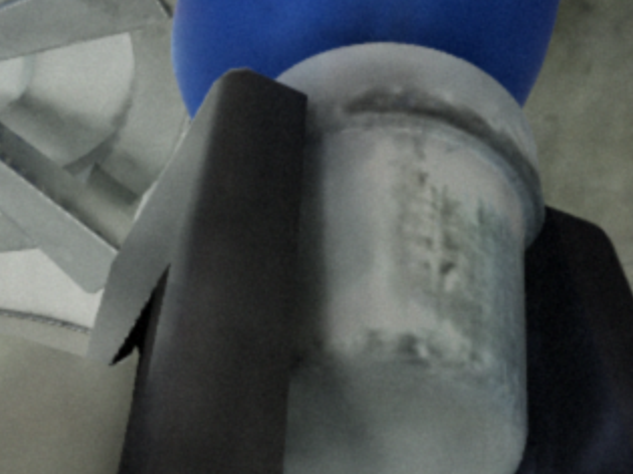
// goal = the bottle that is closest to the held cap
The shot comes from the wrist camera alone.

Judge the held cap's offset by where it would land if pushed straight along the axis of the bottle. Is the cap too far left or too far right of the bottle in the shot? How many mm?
Right, 4 mm

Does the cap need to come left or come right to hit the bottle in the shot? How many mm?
Left, 4 mm

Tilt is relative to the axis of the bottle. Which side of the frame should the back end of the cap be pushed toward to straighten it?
Left

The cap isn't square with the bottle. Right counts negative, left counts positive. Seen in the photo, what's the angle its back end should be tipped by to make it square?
3°

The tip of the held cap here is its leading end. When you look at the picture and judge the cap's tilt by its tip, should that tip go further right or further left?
The tip should go further right.
